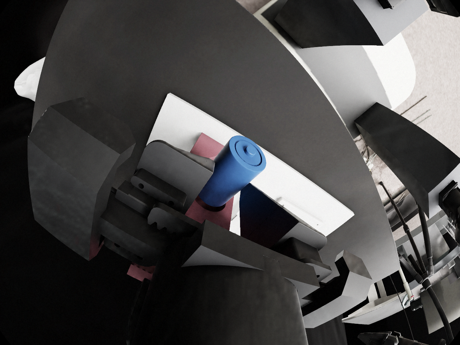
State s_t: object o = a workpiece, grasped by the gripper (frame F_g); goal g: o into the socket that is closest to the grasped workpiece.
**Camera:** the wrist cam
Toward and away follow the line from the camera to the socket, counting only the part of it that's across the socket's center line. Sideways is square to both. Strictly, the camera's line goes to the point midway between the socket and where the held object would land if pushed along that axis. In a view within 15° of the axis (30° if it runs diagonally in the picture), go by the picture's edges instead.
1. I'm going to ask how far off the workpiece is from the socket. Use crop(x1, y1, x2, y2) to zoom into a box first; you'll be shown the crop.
crop(140, 110, 270, 240)
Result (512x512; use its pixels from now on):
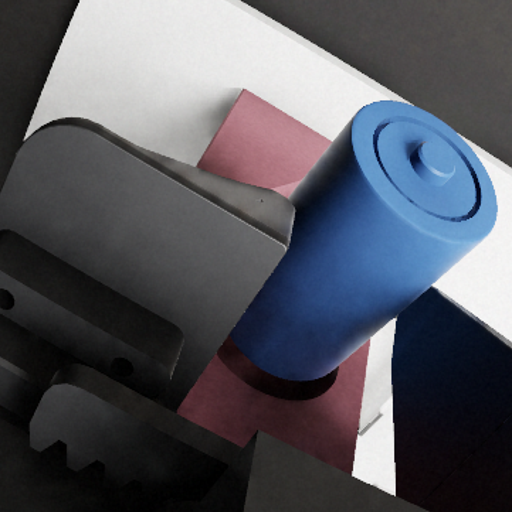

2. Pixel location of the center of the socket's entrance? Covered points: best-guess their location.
(273, 335)

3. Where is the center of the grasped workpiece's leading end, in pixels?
(284, 317)

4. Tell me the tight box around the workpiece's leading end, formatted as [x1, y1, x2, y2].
[218, 257, 345, 383]

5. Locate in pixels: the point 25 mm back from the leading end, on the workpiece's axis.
(338, 260)

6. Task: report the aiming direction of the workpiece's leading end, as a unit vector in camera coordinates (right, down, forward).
[-0.52, 0.54, 0.66]

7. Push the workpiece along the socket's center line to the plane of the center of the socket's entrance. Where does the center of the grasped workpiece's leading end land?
(276, 328)

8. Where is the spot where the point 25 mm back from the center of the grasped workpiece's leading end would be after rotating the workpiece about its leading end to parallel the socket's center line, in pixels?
(340, 246)

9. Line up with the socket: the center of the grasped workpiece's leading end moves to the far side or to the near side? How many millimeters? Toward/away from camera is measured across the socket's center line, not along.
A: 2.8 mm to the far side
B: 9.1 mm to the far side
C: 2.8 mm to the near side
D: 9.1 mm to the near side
C

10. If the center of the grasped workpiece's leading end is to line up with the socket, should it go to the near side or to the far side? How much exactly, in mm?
2.8 mm to the near side

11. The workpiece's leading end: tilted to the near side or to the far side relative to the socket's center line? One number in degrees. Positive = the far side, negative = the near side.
10

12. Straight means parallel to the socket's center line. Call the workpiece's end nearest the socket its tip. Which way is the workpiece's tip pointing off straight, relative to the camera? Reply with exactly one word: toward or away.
away
